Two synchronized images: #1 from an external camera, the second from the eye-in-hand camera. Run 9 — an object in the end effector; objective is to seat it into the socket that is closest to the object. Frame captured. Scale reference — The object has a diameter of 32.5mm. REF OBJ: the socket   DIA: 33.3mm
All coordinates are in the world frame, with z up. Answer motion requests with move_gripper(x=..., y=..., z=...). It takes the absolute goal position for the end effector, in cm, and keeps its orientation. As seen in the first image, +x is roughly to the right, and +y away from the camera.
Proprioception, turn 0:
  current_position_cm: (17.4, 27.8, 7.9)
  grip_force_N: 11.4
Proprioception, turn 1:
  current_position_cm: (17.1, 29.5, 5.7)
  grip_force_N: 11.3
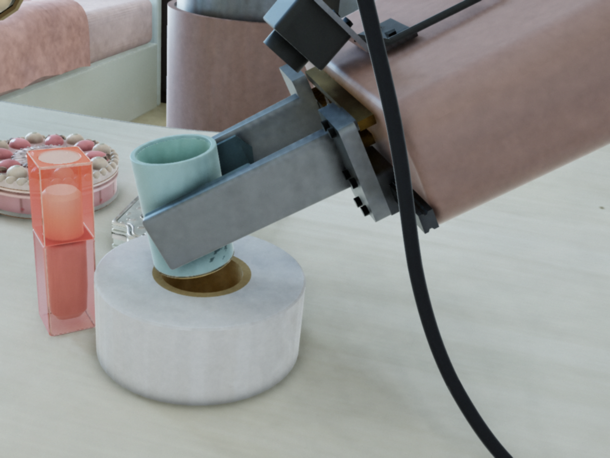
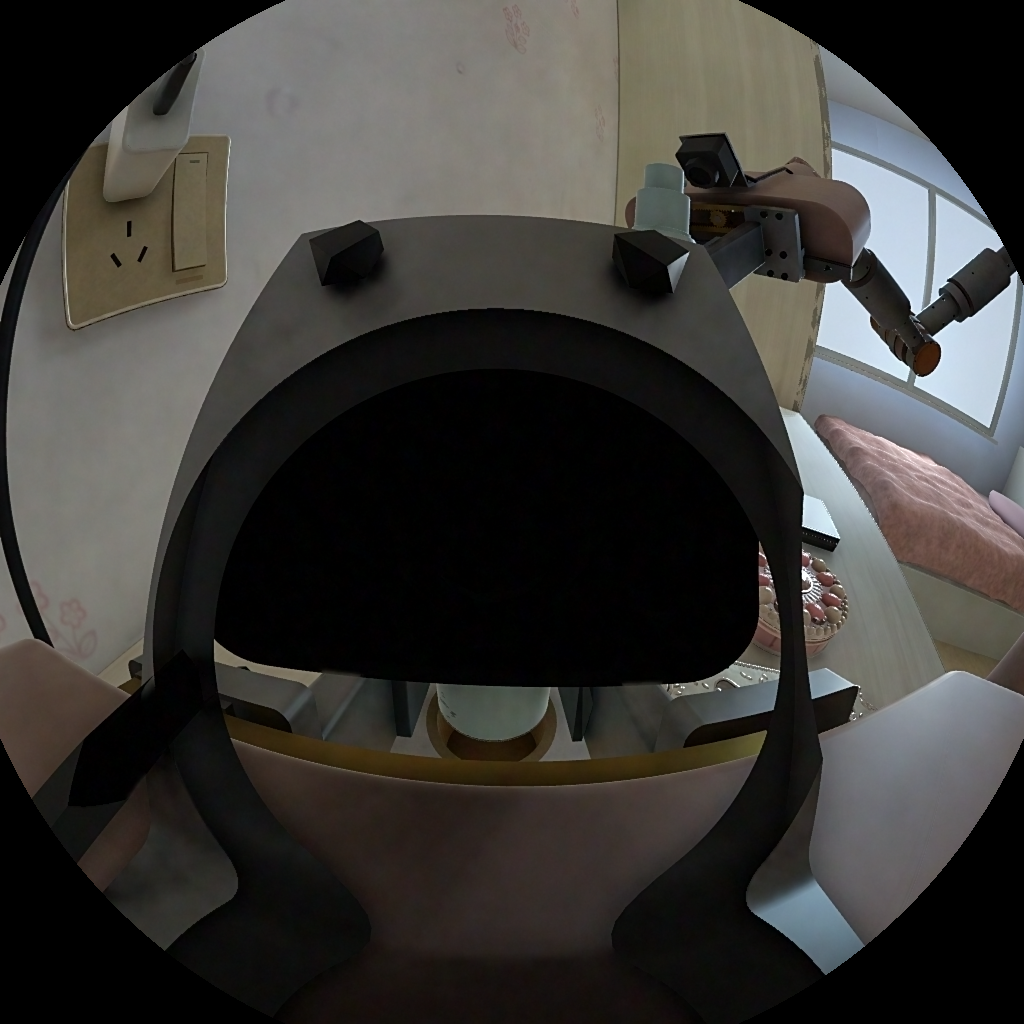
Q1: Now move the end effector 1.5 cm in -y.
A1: move_gripper(x=17.1, y=28.0, z=5.7)

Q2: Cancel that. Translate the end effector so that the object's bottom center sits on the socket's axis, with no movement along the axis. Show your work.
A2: Now at (17.1, 29.5, 5.7)
Move by (0.3, 0.0, 0.0)
x: 17.1 + 0.3 = 17.4
y: 29.5 + 0.0 = 29.5
z: 5.7 + 0.0 = 5.7
Answer: move_gripper(x=17.4, y=29.5, z=5.7)

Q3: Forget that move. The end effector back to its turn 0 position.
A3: move_gripper(x=17.4, y=27.8, z=7.9)
